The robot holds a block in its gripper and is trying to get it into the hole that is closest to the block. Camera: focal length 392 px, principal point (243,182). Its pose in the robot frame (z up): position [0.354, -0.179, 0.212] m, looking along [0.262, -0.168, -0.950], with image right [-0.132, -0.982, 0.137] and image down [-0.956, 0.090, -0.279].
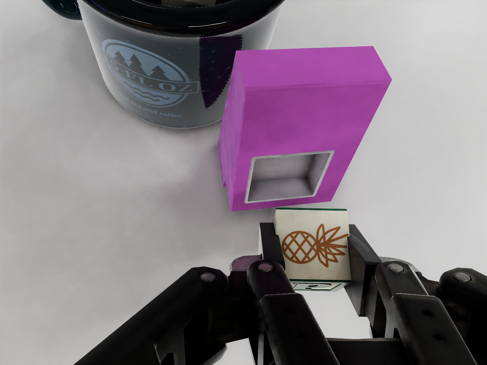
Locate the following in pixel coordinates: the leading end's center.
(305,218)
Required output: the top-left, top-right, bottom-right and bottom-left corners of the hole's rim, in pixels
(255,158), (330,152), (312,195), (247,201)
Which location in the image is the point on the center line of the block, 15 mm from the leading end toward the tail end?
(307,252)
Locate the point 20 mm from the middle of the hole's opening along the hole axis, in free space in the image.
(297,215)
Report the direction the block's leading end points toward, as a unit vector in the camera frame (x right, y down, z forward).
[0.02, -0.93, 0.38]
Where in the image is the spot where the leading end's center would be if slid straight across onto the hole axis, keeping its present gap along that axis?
(297,215)
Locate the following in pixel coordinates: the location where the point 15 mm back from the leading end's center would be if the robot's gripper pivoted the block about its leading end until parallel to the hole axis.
(315,249)
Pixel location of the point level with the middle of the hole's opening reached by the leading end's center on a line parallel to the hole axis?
(295,182)
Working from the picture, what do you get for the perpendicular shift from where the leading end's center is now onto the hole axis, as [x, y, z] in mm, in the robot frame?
[1.2, 4.8, 3.4]
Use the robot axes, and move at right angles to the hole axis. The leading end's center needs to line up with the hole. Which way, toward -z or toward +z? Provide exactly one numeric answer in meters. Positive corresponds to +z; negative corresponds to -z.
0.003
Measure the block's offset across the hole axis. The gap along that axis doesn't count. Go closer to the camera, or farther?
Closer.
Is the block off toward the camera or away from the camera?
away from the camera
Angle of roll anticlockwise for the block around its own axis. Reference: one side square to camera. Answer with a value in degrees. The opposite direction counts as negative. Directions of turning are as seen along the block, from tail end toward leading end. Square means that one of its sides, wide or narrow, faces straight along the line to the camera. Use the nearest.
-10
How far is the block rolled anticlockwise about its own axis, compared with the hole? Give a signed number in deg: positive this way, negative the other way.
5
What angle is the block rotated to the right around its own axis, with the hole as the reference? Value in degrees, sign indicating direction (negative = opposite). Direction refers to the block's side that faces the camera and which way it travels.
-5
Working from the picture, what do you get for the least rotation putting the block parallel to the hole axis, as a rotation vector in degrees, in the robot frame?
[3, 13, 9]
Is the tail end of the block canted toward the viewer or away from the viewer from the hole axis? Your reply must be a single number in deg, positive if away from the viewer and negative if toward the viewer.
9
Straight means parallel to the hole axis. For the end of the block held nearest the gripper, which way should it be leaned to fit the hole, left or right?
right
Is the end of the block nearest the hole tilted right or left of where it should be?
right
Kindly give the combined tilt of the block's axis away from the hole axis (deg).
16
